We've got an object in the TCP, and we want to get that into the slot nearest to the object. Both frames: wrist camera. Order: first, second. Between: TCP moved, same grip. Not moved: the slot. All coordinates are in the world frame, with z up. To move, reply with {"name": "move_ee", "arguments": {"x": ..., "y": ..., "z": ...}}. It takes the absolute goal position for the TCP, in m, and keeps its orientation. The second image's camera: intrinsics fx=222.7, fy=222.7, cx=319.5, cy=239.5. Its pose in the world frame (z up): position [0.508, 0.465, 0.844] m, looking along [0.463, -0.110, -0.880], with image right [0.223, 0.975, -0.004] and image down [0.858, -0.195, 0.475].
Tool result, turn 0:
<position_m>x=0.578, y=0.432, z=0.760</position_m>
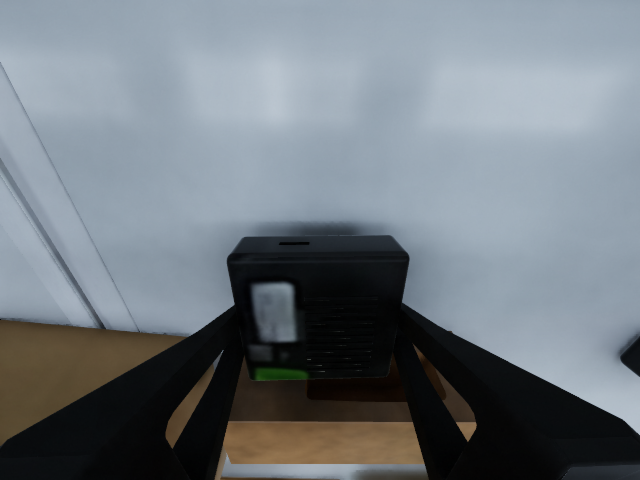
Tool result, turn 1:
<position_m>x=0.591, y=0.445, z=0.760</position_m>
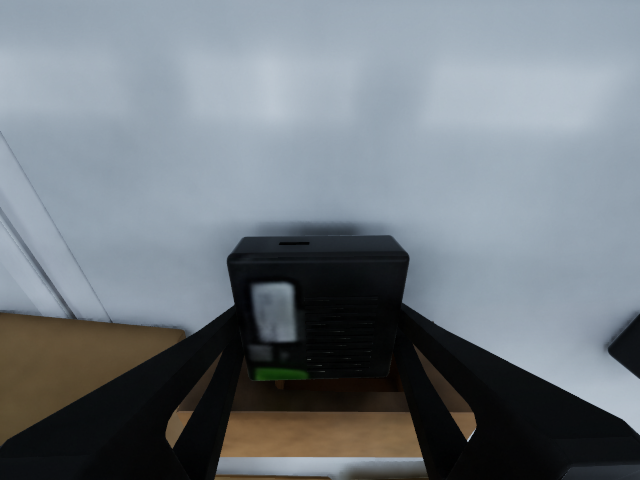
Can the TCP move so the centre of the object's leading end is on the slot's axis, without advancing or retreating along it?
{"name": "move_ee", "arguments": {"x": 0.595, "y": 0.460, "z": 0.758}}
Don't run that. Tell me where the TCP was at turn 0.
x=0.578, y=0.432, z=0.760
